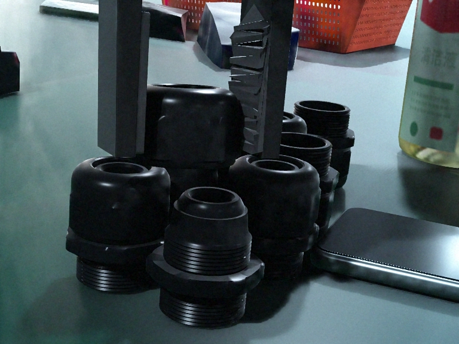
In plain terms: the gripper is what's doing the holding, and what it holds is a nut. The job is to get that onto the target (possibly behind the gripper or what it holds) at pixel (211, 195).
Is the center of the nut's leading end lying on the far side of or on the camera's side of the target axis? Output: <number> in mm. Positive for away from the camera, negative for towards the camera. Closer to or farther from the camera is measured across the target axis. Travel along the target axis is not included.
-3.6
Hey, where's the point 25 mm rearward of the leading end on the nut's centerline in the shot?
(184, 90)
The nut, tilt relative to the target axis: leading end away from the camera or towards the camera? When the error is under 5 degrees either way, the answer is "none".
Towards
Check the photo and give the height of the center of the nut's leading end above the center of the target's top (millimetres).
13.1 mm
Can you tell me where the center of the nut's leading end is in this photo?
(181, 160)
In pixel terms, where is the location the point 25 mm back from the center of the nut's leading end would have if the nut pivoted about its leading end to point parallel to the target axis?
(187, 91)
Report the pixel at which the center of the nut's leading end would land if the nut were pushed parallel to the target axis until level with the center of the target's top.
(179, 195)
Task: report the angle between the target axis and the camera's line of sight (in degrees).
72.1 degrees
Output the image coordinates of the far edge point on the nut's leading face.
(183, 153)
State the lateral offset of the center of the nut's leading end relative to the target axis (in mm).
12.2 mm
